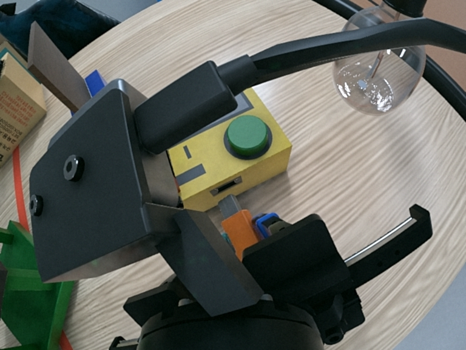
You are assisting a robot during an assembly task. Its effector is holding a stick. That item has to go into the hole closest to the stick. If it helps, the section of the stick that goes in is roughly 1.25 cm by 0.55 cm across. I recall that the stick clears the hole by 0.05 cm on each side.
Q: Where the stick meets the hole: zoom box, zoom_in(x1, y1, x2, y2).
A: zoom_in(180, 170, 290, 280)
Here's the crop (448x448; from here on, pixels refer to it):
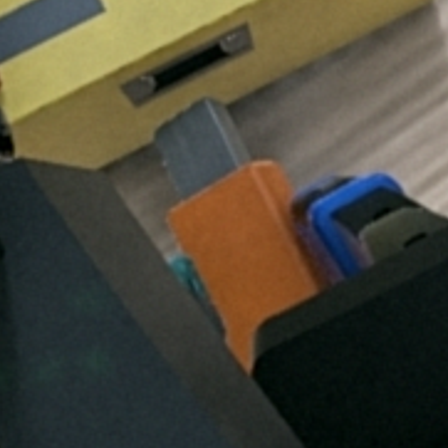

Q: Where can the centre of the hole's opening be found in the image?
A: [189, 66]

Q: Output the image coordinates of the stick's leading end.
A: [184, 112]

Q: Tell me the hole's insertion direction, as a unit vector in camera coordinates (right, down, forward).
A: [-0.43, -0.83, 0.36]

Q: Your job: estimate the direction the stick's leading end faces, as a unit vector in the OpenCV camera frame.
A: [-0.42, -0.84, 0.33]

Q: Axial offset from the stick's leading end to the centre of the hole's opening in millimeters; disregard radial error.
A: 7 mm

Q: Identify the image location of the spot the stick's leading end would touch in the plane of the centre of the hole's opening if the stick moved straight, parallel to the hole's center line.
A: [167, 77]

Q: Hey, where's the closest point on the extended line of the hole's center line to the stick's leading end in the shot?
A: [206, 101]

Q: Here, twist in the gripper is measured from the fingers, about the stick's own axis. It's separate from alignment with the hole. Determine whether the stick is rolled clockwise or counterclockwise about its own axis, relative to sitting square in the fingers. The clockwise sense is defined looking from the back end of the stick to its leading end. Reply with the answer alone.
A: counterclockwise

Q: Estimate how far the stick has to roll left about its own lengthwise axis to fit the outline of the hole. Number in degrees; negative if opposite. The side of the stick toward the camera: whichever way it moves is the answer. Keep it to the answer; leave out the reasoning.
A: -26.5

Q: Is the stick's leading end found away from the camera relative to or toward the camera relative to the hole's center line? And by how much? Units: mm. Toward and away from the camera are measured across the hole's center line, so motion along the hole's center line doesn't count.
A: 0 mm

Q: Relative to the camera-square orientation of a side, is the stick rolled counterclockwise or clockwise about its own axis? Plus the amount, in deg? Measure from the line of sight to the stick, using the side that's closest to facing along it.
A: counterclockwise, 28.1°

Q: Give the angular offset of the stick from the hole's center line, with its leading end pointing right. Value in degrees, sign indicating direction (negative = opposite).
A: 0.8
